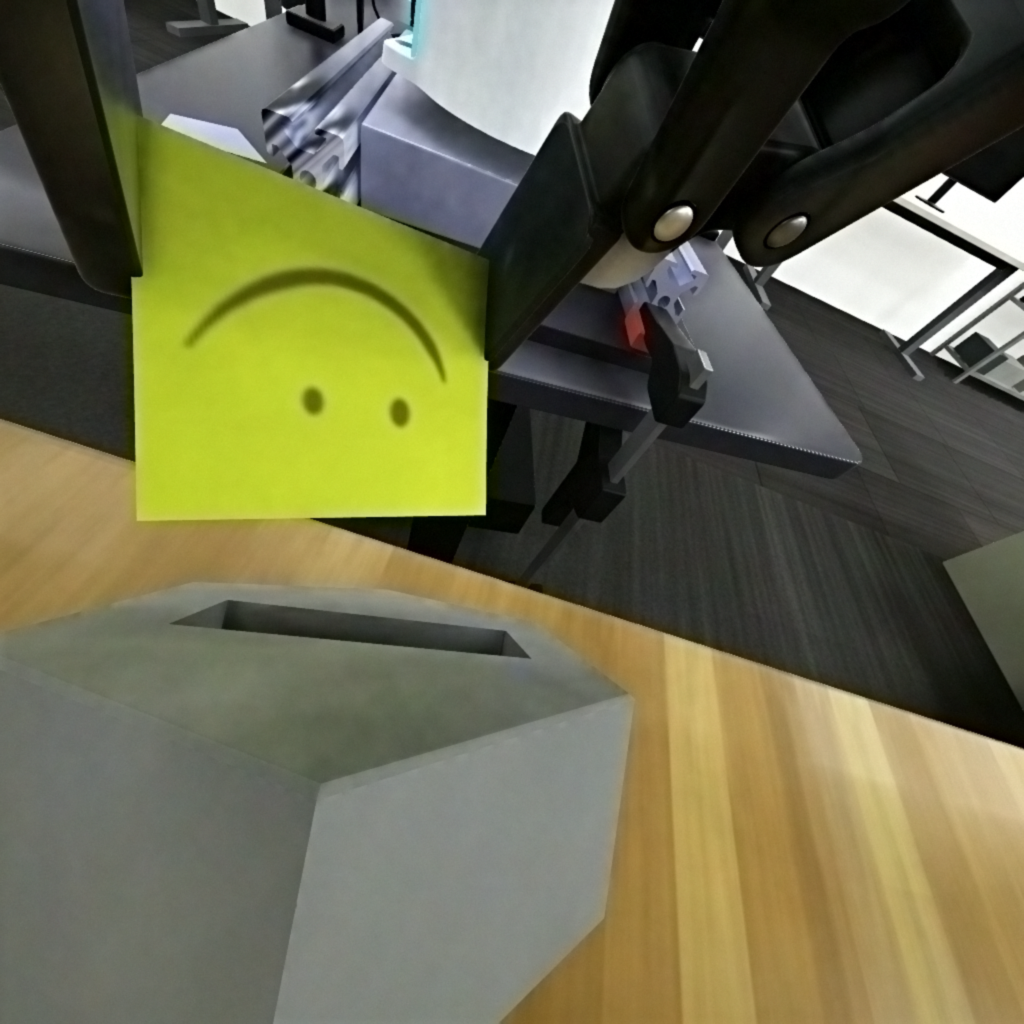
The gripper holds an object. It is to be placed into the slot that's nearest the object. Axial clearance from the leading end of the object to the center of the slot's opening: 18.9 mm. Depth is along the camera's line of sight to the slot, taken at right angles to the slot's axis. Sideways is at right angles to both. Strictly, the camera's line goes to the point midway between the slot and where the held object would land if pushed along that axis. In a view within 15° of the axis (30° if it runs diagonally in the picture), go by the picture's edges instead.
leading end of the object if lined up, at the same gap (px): [393, 524]
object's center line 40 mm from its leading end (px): [339, 292]
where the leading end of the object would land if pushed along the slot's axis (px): [319, 620]
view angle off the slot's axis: 76 deg
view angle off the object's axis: 88 deg
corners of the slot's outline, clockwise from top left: [168, 624], [227, 599], [505, 630], [531, 658]
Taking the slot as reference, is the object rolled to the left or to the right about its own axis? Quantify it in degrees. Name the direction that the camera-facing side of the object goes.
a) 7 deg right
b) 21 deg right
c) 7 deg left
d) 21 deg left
b
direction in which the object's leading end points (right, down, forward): [-0.01, 1.00, 0.02]
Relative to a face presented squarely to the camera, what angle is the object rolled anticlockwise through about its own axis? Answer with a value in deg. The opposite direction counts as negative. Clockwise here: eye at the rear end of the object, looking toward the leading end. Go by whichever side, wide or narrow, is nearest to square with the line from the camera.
11
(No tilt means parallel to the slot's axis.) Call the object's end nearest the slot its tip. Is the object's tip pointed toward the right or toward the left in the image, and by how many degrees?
Toward the right, 11°
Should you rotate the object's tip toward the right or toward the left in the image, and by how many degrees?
Toward the left, 11°
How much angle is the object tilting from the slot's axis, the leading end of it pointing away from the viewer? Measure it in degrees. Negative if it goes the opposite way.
2
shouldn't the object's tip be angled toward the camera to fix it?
yes
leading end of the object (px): [340, 515]
